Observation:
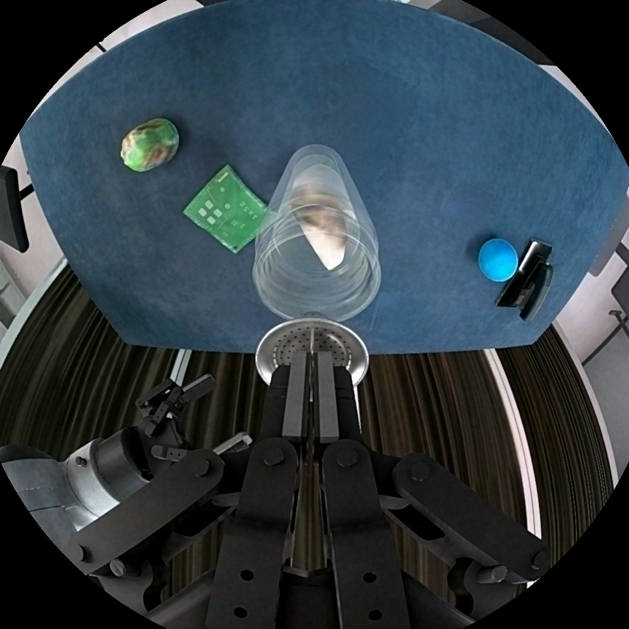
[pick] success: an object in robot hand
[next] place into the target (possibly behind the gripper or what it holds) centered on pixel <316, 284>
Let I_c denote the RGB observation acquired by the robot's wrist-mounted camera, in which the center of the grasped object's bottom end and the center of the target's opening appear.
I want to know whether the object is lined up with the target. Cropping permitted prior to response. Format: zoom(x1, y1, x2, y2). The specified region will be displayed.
zoom(180, 120, 420, 360)
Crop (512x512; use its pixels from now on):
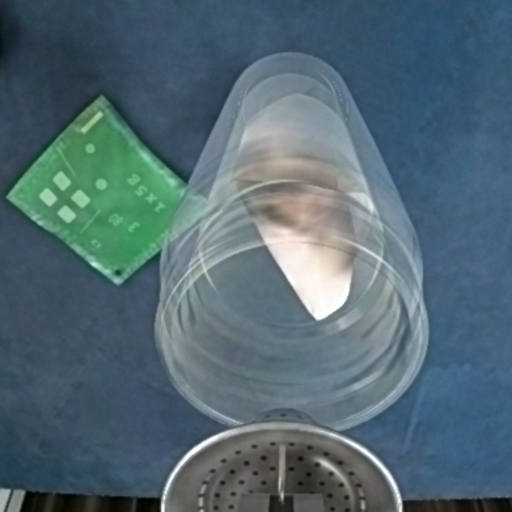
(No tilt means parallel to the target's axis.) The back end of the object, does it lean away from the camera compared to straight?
No
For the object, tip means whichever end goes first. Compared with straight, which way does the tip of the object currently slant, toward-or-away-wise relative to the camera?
Away from the camera
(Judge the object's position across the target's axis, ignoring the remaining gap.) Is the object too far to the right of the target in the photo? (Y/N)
N
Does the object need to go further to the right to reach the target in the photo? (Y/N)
Y
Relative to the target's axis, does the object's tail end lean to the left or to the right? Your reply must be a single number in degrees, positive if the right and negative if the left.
-1
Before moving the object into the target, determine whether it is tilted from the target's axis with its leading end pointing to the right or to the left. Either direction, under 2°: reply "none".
none
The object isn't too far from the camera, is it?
Yes, it is.
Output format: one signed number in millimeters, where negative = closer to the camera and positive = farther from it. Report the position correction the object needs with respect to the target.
-25.9
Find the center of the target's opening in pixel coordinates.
(291, 352)
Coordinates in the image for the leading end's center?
(283, 445)
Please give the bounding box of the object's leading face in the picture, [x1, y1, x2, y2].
[238, 406, 328, 480]
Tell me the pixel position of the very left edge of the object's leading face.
(238, 444)
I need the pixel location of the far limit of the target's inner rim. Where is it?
(290, 431)
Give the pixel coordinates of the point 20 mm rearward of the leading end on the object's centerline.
(281, 501)
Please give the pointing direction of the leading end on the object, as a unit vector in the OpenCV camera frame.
[0.01, -0.52, 0.85]
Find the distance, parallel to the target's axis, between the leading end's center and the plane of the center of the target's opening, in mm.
3.0 mm
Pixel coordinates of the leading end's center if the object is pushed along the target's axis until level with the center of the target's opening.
(283, 435)
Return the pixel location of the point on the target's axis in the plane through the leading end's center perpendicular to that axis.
(291, 362)
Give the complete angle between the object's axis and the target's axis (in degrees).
17°
